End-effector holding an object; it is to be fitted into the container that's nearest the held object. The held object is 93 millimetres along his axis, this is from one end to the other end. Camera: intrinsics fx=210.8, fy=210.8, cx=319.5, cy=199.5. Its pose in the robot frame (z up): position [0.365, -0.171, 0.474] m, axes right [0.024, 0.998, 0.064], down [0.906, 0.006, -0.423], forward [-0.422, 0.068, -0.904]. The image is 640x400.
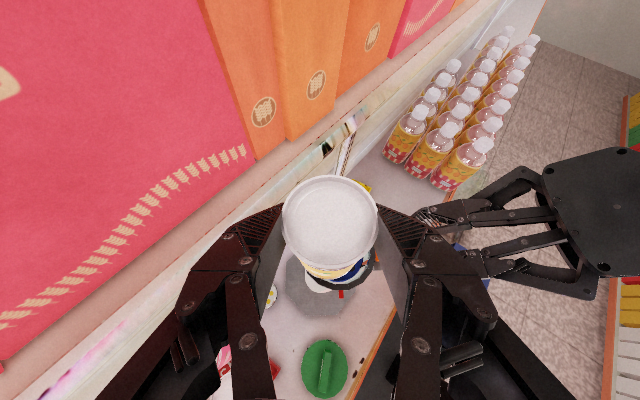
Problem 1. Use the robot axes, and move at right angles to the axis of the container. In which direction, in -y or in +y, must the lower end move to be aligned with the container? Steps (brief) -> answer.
Move right ≈ 11.6 mm, along [0.02, 1.00, 0.00]
Move down in the image ≈ 0.8 mm, along [1.00, -0.02, 0.00]
y: 11.6 × 1.0 + 0.8 × -0.02 = 11.6 mm
Answer: +y
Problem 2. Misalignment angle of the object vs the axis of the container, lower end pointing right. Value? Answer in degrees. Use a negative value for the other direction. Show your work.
Lower end at (327, 247)
50 mm back along its center line: (328, 235)
If it were straight, that would be at (333, 234)
The difference has a component of 5.3 px left
At about 1.23 px/mm, that's 5.3 / 1.23 = 4.3 mm
Its top leans asin(4.3 / 50) = 5° that way, so its lower end points right
Answer: 5
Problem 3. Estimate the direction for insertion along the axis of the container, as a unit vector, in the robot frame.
[0.00, 0.00, -1.00]
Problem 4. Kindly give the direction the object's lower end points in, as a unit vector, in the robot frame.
[-0.01, 0.09, -1.00]
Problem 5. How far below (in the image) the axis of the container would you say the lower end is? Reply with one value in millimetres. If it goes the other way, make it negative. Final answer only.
-0.8
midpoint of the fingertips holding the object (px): (329, 216)
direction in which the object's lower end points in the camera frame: [0.02, 0.41, 0.91]
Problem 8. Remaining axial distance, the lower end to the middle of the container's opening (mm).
Hard to tell when looking along the axis: probably 0 to 15 mm. A look from the side would settle it.
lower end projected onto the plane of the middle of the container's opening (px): (327, 248)
